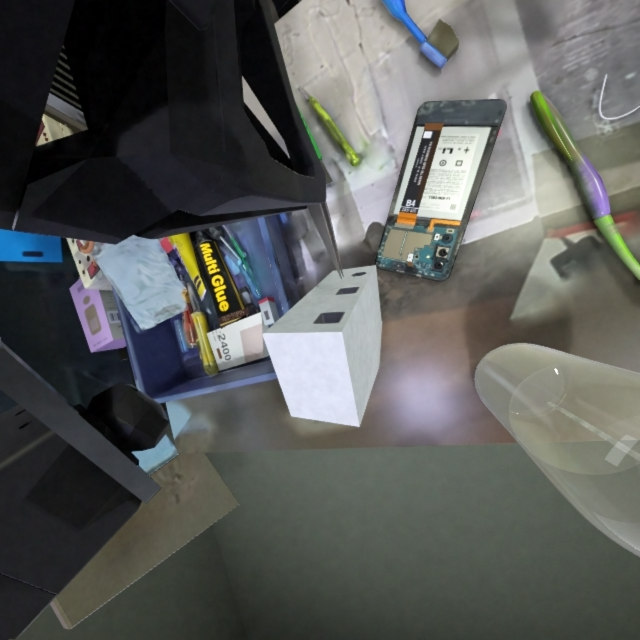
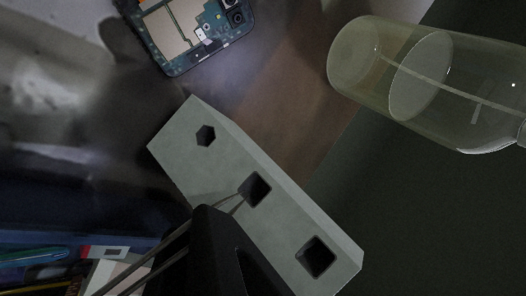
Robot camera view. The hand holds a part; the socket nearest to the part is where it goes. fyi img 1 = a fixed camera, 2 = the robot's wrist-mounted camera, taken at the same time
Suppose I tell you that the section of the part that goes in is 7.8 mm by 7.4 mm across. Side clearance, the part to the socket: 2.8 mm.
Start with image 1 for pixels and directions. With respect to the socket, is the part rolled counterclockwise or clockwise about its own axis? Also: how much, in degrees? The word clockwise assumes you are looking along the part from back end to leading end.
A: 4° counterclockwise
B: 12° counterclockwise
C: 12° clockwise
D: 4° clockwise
C
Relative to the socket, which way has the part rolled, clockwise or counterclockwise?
clockwise
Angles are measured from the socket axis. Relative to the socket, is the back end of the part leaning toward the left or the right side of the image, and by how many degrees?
Toward the left side, 9 degrees
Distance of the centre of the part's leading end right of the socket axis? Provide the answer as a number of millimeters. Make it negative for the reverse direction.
-2.1
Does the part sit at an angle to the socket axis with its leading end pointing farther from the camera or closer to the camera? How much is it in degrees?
14° farther
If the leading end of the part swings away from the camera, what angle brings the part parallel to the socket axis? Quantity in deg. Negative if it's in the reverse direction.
-14
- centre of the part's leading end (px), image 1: (342, 278)
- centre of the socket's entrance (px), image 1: (347, 290)
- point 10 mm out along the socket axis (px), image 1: (345, 276)
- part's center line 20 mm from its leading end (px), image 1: (333, 250)
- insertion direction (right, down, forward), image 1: [0.20, 0.90, 0.40]
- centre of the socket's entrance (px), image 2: (254, 189)
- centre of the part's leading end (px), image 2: (246, 192)
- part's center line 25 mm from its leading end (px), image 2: (230, 204)
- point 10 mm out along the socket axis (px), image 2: (246, 187)
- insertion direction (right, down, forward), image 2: [0.34, 0.21, 0.92]
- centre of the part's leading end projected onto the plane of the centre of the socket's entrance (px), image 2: (254, 194)
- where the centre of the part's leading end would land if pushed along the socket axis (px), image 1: (344, 291)
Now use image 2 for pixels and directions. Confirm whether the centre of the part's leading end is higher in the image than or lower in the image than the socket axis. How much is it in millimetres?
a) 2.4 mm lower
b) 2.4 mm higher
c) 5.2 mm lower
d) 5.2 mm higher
a
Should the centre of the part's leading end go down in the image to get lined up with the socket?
no
